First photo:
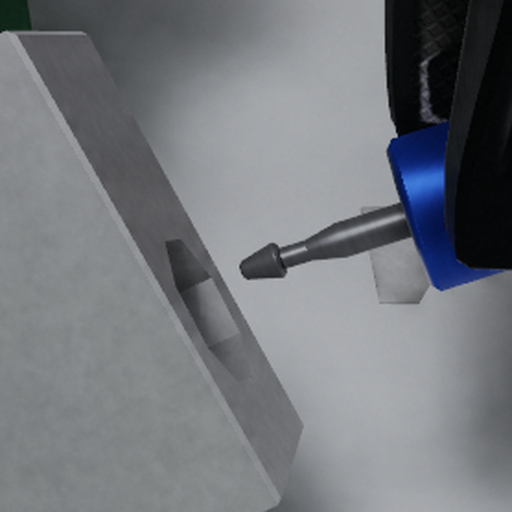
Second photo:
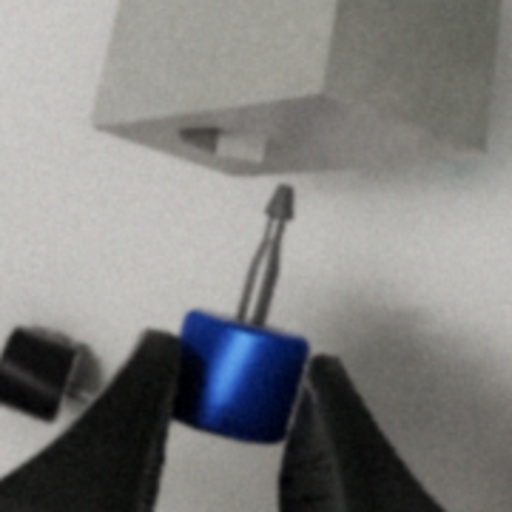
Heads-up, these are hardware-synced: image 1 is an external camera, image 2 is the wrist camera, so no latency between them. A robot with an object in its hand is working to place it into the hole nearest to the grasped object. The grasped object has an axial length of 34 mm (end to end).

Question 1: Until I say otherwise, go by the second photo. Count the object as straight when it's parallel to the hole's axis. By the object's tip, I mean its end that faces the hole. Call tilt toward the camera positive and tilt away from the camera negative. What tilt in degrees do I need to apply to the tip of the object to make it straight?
-6°
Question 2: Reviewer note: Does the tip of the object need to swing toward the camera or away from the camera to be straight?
The tip needs to swing 6° away from the camera.
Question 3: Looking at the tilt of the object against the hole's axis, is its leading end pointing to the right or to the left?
Right
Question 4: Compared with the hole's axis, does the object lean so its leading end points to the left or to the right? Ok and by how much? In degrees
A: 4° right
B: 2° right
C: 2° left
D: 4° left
A
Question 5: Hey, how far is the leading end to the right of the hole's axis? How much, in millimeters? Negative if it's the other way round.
7
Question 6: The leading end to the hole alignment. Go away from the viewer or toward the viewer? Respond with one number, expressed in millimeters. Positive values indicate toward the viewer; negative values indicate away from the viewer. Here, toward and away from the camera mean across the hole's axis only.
4
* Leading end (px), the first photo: (241, 271)
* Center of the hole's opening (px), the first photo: (209, 311)
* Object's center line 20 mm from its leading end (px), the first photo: (413, 217)
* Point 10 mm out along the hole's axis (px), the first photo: (295, 270)
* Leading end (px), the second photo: (286, 185)
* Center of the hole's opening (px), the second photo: (239, 146)
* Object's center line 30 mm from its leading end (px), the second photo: (229, 396)
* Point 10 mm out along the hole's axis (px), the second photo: (225, 218)
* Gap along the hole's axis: 3 mm
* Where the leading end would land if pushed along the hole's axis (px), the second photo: (291, 161)
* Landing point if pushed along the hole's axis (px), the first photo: (214, 284)
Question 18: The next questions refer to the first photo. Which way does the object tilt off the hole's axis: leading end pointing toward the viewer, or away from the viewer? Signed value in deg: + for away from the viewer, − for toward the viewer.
-1
